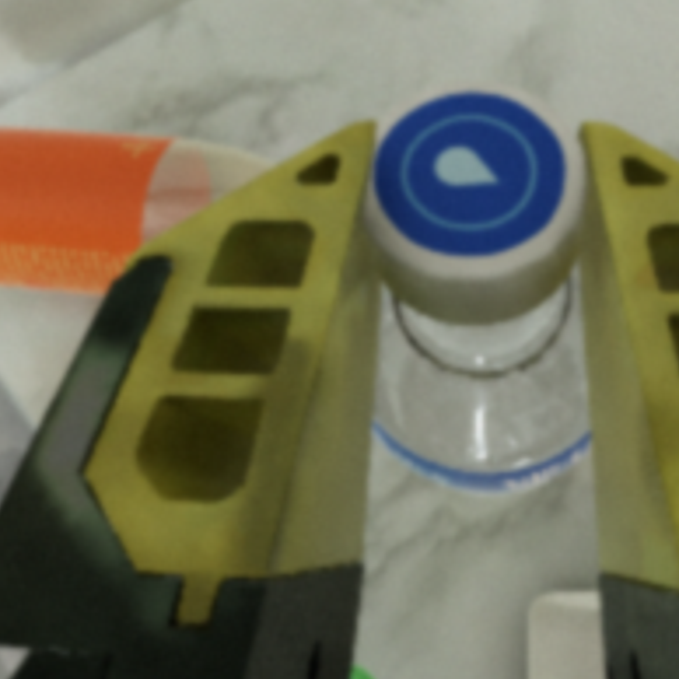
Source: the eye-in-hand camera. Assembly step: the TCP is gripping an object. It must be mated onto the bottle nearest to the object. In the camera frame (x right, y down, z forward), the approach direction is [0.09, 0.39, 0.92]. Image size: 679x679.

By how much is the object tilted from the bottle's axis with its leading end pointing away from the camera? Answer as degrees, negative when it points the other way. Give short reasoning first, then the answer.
If it were straight, the object would be seen about 19° from end-on
It's seen about 27° from end-on
Its back end leans 27 - 19 = 8° farther from the camera, so its leading end points closer to the camera
So: -8

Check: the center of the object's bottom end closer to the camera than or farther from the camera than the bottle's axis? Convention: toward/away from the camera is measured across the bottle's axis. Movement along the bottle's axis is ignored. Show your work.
Leading end at [472, 224], bottle at [479, 262]
Gap along the axis ≈ 10.1 mm
Pushed straight on, it lands at [474, 246]
Its miss has a component of 16.7 px farther from the camera
Scale that way ≈ 6.19 px/mm
Offset = 16.7 / 6.19 = 2.7 mm
So: Farther
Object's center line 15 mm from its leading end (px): [468, 170]
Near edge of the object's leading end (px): [481, 327]
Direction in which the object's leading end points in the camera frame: [0.09, 0.51, 0.86]
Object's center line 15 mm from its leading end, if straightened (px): [469, 185]
